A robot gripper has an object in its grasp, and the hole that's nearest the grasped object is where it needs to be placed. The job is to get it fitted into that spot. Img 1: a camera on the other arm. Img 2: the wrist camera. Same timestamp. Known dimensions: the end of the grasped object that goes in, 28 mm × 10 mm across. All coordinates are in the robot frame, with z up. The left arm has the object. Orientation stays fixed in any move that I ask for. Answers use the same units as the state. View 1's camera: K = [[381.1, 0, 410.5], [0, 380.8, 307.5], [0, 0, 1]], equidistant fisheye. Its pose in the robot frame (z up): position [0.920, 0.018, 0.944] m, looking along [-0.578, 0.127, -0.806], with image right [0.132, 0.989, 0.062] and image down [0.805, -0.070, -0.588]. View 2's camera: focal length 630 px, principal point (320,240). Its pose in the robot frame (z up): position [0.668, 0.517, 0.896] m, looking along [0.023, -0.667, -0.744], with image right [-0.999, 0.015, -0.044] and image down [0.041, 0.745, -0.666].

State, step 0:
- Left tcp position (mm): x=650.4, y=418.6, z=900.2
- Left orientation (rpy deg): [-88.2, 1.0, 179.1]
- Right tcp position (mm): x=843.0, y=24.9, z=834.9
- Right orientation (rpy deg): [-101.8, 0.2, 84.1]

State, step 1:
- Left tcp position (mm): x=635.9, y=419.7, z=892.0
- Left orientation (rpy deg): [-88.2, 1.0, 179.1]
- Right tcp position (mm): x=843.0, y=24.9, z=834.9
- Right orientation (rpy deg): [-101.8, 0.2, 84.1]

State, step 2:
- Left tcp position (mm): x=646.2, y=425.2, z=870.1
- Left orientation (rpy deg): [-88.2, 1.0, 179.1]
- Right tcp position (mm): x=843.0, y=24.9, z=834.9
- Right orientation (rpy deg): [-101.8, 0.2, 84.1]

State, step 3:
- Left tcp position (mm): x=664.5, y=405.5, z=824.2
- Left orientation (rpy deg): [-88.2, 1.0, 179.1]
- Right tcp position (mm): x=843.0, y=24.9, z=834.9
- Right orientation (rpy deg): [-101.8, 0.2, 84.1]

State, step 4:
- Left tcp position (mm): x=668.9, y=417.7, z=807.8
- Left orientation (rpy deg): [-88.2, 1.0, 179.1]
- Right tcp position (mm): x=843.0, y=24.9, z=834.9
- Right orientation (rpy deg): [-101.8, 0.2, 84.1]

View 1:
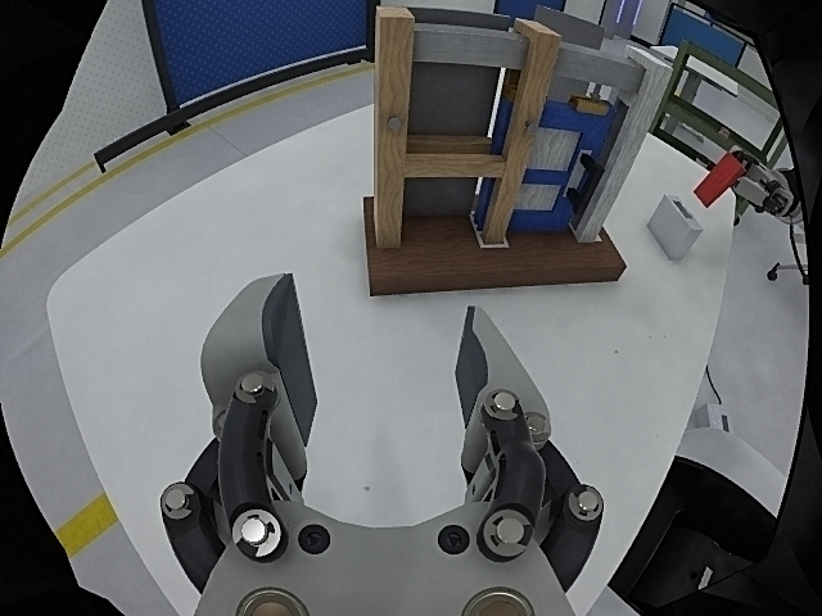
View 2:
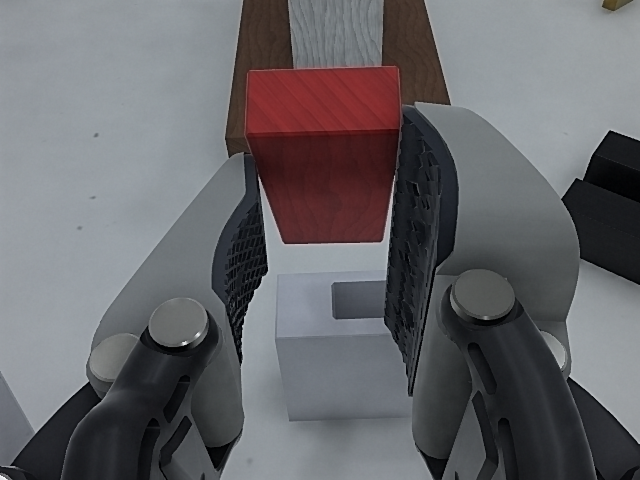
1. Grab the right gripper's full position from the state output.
x=843.0, y=24.9, z=834.9
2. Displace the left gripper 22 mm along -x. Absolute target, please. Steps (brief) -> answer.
Now at x=668.9, y=417.7, z=807.8
Move by x=-22.0, y=0.0, z=0.0
x: 668.9 - 22.0 = 646.9
y: 417.7 + 0.0 = 417.7
z: 807.8 + 0.0 = 807.8
Final answer: x=646.9, y=417.7, z=807.8
